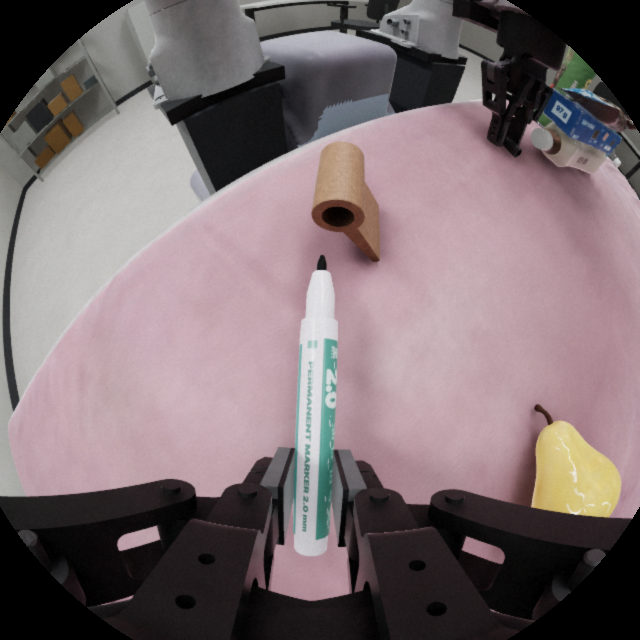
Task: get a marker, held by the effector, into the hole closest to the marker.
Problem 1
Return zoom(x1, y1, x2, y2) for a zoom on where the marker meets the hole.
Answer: zoom(190, 140, 400, 350)
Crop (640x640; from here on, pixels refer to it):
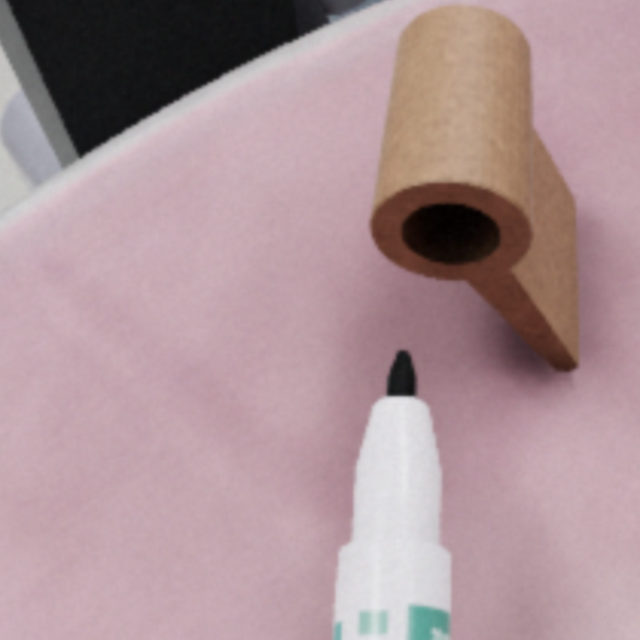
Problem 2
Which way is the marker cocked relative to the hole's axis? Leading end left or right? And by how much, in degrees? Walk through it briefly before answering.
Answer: Leading end at [403, 353]
30 mm back along its center line: [395, 545]
If it were straight, that would be at [383, 545]
The difference has a component of 11.9 px right
At about 7.3 px/mm, that's 11.9 / 7.3 = 1.6 mm
Its rear end leans asin(1.6 / 30) = 3° that way, so its leading end points left
=> 3° left
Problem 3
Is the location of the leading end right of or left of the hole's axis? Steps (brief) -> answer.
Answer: Leading end at [403, 353], hole at [450, 235]
Gap along the axis ≈ 21.8 mm
Pushed straight in, it lands at [415, 240]
Its miss has a component of 35.2 px left
Scale that way ≈ 6.18 px/mm
Offset = 35.2 / 6.18 = 5.7 mm
=> left
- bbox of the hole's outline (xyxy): [401, 202, 501, 264]
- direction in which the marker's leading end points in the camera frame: [0.04, -0.96, 0.26]
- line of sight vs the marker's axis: 60°
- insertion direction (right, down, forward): [0.09, -0.96, 0.26]
